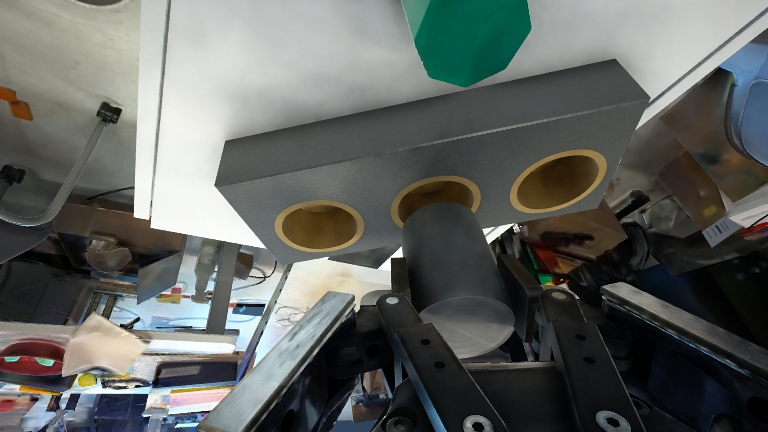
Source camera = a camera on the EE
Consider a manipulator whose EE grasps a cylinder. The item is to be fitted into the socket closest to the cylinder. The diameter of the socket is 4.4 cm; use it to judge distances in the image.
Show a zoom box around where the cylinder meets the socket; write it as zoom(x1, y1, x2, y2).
zoom(260, 60, 550, 350)
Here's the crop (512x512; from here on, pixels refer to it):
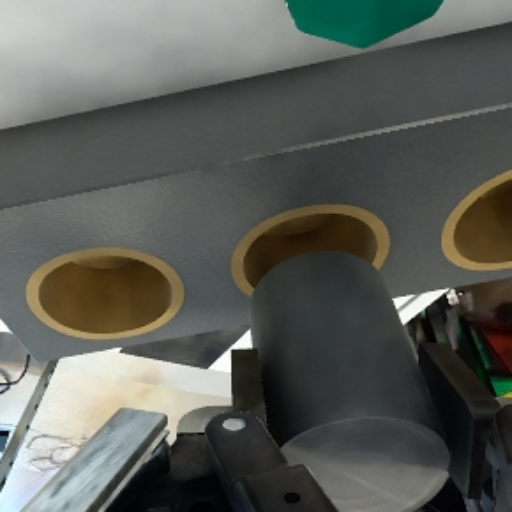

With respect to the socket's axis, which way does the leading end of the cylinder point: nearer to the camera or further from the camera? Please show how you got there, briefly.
If it were straight, the cylinder would be seen about 57° from end-on
It's seen about 41° from end-on
Its back end leans 57 - 41 = 16° nearer to the camera, so its leading end points further from the camera
Answer: further

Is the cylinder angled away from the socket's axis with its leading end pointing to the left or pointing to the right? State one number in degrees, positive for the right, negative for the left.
0

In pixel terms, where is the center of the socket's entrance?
[310, 259]

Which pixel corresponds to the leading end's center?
[318, 305]

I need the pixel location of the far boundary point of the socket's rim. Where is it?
[318, 297]

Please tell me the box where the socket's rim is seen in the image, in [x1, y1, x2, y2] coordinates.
[242, 213, 377, 299]

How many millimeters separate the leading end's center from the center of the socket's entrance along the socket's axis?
18.3 mm
